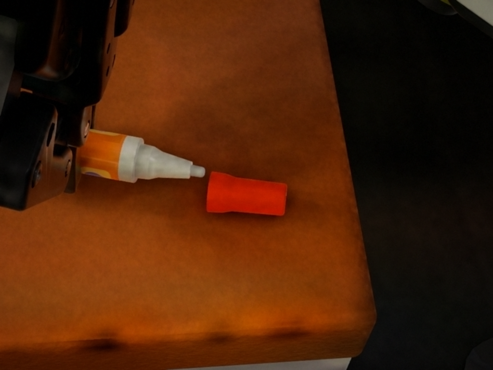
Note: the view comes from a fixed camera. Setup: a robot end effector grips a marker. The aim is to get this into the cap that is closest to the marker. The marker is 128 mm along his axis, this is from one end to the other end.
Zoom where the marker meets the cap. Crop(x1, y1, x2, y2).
crop(130, 100, 260, 230)
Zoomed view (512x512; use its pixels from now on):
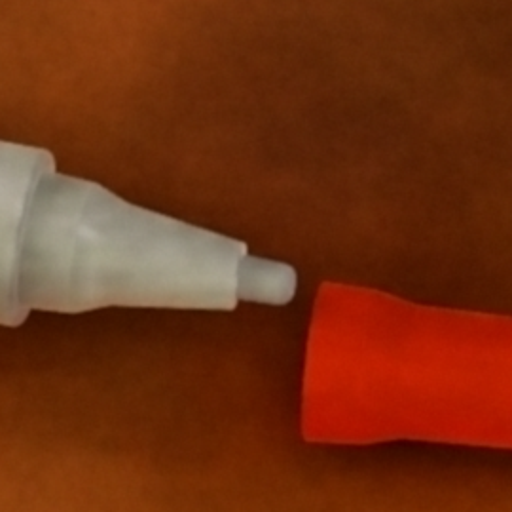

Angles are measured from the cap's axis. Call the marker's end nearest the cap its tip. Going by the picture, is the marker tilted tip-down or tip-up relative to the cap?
tip-down

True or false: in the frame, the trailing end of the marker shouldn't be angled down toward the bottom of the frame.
False

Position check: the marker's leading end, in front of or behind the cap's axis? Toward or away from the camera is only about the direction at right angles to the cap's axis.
In front

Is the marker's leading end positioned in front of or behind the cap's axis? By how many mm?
7 mm in front

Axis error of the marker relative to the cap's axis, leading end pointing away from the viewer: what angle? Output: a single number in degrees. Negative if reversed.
+2.3

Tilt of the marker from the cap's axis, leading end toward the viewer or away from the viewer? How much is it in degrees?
2.3° away

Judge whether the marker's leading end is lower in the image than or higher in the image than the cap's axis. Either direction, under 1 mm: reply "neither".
Higher

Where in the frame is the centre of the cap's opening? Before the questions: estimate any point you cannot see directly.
[314, 361]

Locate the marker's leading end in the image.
[294, 286]

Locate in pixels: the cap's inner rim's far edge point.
[321, 361]

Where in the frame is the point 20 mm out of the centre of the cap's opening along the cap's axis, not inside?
[100, 338]

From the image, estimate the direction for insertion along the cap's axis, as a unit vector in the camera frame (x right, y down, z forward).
[0.99, 0.11, -0.05]

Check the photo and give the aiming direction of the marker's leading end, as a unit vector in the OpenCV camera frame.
[0.98, 0.18, -0.01]

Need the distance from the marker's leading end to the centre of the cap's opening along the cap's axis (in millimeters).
2

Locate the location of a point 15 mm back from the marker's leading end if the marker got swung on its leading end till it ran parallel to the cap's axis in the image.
[129, 268]

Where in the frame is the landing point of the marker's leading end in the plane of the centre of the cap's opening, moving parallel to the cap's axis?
[313, 288]
